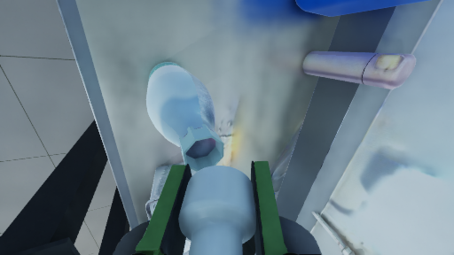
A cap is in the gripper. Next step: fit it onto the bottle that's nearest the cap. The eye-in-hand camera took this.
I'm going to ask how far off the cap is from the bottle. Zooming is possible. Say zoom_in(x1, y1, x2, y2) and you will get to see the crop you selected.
zoom_in(150, 45, 360, 255)
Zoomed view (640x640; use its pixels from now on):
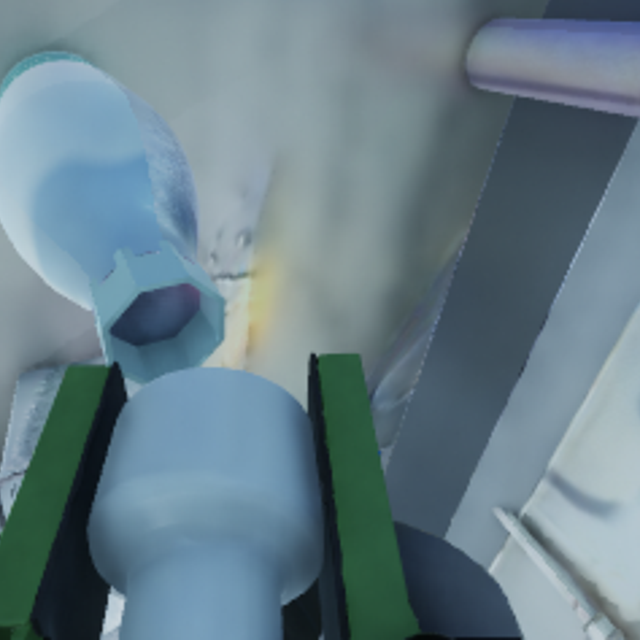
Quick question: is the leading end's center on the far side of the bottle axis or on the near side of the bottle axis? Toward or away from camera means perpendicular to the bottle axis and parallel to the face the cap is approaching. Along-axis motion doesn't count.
Far side
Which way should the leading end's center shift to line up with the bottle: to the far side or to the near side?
Near side
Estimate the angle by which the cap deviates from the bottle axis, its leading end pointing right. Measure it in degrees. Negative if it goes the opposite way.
23
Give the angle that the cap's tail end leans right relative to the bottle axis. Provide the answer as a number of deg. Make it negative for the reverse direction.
-23
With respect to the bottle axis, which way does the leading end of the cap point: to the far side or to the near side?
Far side
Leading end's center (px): [215, 437]
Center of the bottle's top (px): [168, 334]
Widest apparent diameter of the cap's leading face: 196 px
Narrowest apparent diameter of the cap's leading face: 137 px
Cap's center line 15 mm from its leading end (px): [209, 520]
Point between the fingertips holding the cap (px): [217, 405]
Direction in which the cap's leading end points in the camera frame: [0.02, -0.46, 0.89]
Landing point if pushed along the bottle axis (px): [172, 346]
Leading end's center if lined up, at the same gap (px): [211, 425]
